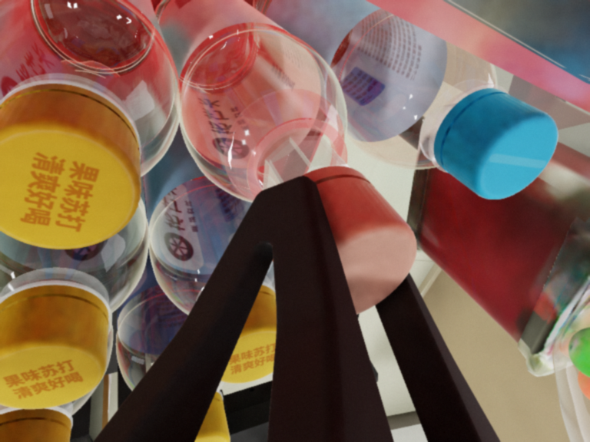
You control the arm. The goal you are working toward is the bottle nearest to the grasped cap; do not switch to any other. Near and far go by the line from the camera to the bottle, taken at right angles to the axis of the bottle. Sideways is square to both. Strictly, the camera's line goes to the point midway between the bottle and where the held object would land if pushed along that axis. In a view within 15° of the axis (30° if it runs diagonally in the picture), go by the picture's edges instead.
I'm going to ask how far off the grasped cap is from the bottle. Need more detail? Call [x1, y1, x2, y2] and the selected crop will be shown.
[190, 90, 420, 320]
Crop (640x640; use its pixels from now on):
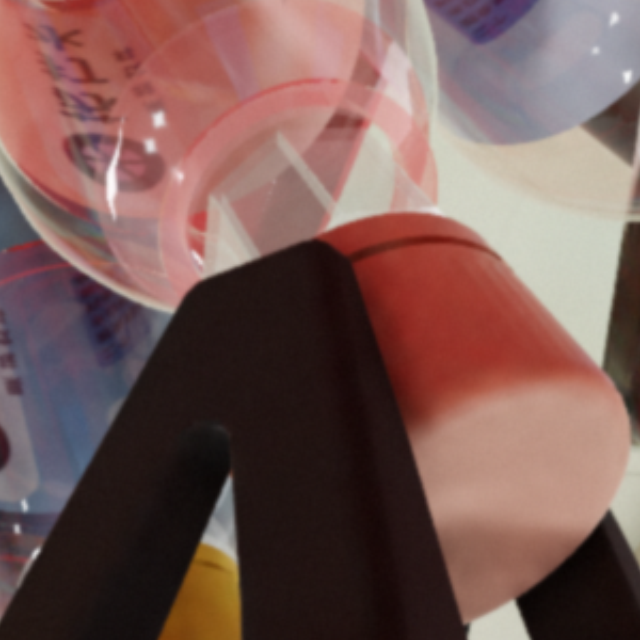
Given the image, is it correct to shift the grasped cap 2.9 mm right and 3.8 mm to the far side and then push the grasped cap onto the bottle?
No. Swing the grasped cap's tail end 5 degrees to the near side, pivoting on its leading end. Then make that move, and guide it straight on.
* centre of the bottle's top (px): [369, 315]
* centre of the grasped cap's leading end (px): [359, 357]
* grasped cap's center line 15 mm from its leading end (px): [441, 475]
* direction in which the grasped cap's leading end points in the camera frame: [-0.38, -0.62, 0.68]
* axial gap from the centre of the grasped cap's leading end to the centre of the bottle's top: 7.9 mm
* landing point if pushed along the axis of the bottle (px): [326, 308]
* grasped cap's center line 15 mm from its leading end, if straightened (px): [432, 469]
